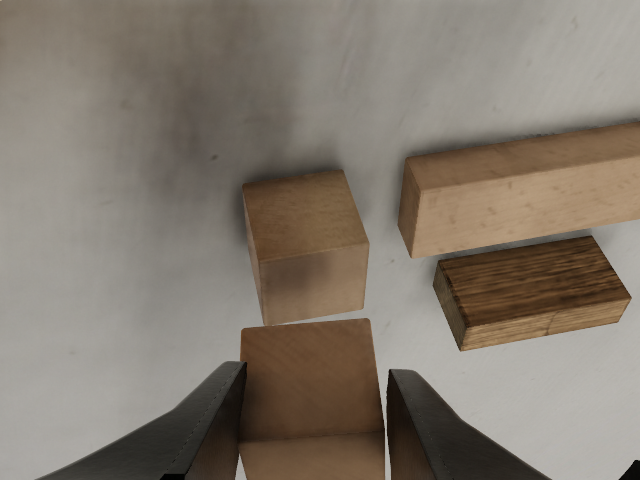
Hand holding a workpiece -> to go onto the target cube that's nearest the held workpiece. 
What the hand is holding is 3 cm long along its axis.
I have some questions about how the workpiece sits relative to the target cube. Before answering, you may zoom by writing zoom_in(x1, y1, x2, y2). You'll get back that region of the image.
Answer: zoom_in(140, 110, 510, 480)
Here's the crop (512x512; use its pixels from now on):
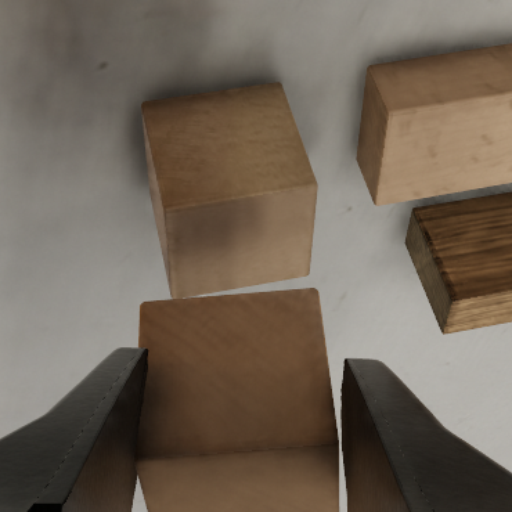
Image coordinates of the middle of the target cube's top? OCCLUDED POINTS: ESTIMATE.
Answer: [242, 246]
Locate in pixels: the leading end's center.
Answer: [235, 347]
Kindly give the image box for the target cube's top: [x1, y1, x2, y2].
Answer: [162, 185, 320, 302]
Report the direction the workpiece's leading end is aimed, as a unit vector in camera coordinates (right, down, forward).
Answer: [-0.05, -0.67, 0.74]
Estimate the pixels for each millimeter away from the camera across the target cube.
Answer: 3.0
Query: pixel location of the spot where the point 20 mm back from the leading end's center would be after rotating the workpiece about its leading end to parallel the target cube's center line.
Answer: [261, 451]
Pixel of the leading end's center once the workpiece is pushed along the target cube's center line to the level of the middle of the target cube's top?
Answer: [206, 232]
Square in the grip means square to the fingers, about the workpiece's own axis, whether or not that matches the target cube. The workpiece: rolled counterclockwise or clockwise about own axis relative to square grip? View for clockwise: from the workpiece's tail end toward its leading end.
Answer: Counterclockwise
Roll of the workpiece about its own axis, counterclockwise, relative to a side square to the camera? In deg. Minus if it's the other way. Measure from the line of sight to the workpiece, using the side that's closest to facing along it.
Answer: 3
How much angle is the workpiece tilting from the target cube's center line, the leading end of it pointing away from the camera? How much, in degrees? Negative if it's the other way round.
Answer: 7
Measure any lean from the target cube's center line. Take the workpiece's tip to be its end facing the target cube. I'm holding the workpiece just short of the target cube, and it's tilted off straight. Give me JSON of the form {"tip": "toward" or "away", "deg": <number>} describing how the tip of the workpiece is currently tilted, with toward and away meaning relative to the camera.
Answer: {"tip": "away", "deg": 7}
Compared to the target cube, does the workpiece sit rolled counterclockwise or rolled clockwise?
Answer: Counterclockwise
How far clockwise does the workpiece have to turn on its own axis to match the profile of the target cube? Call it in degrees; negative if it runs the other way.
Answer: 4
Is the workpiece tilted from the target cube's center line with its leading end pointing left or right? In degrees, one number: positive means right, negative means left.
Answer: 9
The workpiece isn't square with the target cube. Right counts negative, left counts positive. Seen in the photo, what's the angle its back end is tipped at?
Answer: 9°
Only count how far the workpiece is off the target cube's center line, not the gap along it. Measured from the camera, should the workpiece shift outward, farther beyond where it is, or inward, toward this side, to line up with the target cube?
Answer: Outward
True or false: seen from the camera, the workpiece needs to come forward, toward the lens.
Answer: False
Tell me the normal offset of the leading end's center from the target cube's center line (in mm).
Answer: 10
